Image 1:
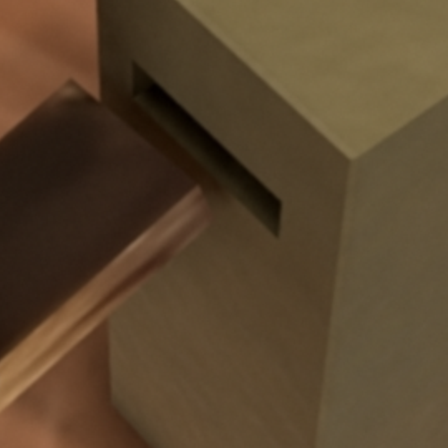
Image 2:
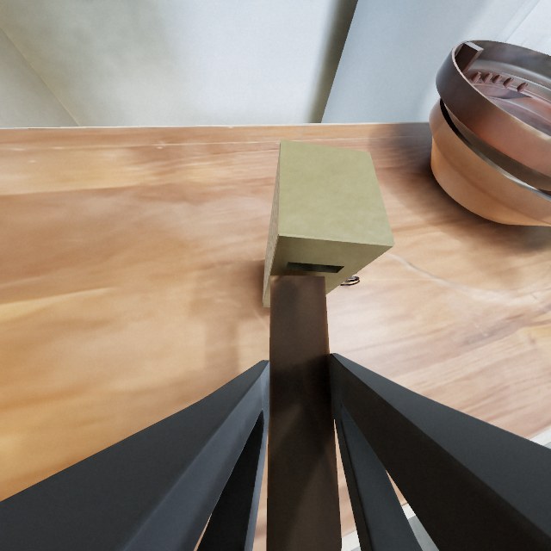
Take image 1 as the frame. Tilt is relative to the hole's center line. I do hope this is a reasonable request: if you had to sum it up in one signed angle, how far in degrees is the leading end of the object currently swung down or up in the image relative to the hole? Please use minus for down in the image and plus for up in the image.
+7°
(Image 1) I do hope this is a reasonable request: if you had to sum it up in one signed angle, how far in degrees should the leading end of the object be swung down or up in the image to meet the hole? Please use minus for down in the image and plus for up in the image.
-7°
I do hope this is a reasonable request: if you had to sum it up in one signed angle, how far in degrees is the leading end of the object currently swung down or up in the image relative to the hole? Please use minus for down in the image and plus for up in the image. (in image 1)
+7°
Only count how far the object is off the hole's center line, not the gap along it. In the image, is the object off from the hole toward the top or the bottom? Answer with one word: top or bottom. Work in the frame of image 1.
top
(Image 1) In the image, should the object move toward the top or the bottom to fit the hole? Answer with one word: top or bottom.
bottom
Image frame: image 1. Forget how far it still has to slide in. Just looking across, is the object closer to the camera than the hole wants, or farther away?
farther away
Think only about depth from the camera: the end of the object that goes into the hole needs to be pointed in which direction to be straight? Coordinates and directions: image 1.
Away from the camera
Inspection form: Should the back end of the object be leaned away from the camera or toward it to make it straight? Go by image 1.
The back end should be leaned 8° toward the camera.
